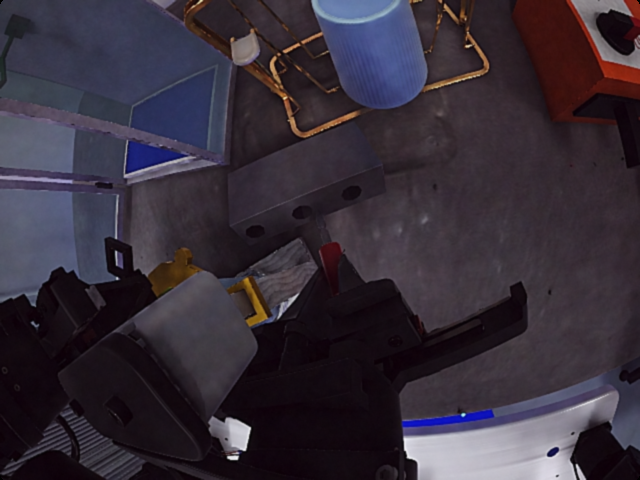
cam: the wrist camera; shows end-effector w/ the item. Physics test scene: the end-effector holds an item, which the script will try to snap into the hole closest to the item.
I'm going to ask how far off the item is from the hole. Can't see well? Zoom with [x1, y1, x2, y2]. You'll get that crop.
[250, 190, 360, 300]
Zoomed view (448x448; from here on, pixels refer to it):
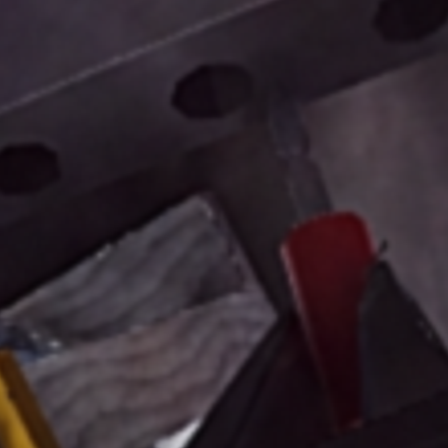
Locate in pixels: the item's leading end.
(275, 82)
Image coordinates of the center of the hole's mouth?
(213, 91)
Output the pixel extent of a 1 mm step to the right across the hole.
5.4
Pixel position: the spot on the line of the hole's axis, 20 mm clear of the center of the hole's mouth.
(237, 176)
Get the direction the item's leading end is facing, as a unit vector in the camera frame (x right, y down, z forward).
[-0.26, -0.85, 0.47]
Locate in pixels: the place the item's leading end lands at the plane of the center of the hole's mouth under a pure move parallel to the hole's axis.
(271, 72)
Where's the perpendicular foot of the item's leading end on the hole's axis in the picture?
(216, 102)
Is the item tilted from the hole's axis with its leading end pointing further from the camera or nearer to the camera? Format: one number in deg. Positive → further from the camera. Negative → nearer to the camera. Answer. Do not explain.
-6
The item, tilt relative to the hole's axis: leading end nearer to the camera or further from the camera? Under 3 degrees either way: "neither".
Nearer
